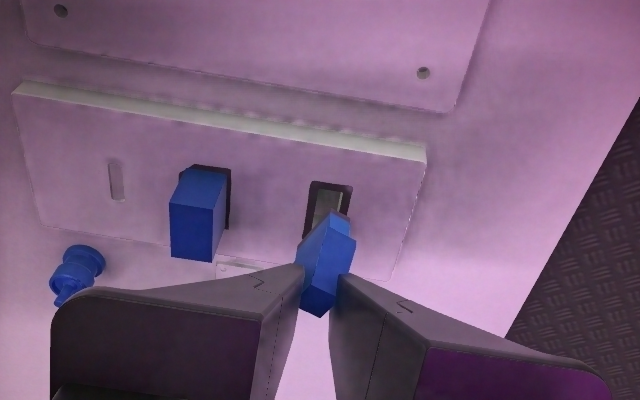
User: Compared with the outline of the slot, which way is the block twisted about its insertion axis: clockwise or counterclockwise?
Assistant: It's twisted clockwise.
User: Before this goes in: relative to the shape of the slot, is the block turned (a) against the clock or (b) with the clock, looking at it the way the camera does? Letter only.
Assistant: b
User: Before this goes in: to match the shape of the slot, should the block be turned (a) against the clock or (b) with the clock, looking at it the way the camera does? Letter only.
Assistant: a
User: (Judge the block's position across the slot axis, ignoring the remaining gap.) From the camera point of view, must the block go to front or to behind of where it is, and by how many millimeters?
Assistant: To behind, 1.8 mm
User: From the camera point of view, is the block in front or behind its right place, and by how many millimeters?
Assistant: In front, 1.8 mm
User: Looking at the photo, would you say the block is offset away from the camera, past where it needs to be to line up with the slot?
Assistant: No
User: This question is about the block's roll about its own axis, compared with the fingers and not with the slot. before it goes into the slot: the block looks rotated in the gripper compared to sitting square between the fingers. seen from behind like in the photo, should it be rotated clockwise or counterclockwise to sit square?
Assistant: counterclockwise
